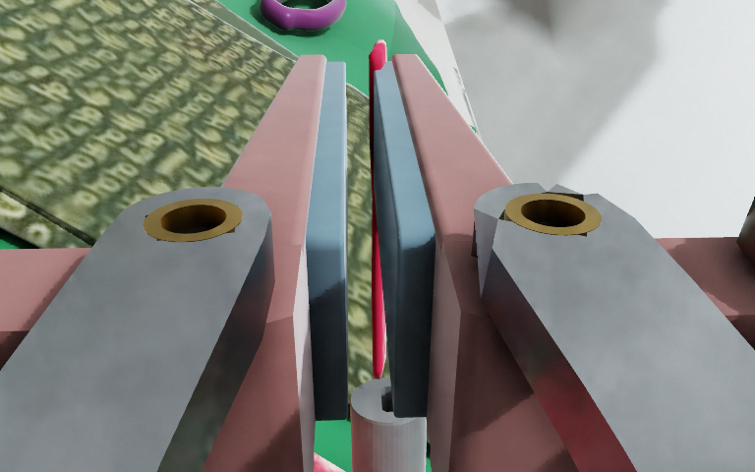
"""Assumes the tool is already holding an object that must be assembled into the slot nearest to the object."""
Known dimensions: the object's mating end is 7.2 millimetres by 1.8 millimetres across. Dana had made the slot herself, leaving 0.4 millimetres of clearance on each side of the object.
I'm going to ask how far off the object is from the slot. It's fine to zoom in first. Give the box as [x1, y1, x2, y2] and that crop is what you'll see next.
[260, 242, 490, 472]
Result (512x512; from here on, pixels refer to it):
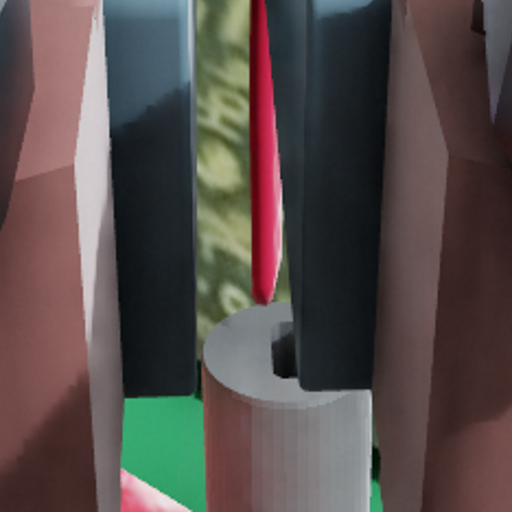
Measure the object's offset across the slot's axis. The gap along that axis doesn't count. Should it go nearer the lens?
Yes
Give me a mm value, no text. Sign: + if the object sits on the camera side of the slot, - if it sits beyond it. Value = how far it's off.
-4.6
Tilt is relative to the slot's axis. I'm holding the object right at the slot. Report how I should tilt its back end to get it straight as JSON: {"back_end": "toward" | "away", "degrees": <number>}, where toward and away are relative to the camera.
{"back_end": "away", "degrees": 4}
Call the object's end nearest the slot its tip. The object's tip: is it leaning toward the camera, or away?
away
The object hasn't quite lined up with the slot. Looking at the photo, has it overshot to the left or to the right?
It has overshot to the left.
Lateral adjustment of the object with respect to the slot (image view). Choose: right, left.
Right
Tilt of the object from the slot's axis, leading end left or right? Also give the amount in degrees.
Left, 1°
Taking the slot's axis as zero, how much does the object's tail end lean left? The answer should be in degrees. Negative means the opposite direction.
-1
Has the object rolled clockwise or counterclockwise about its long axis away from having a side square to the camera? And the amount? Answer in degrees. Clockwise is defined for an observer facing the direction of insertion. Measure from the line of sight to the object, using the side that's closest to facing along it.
Clockwise, 10°
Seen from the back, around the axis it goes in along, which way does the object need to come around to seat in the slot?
Counterclockwise
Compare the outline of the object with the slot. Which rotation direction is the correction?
Counterclockwise
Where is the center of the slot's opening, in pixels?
(287, 349)
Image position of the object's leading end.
(266, 286)
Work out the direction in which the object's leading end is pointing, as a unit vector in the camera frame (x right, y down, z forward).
[0.00, 0.90, 0.44]
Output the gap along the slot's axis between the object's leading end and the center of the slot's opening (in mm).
3.3 mm
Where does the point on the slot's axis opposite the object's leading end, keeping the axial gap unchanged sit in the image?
(286, 316)
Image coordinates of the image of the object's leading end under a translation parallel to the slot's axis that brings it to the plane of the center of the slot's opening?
(267, 318)
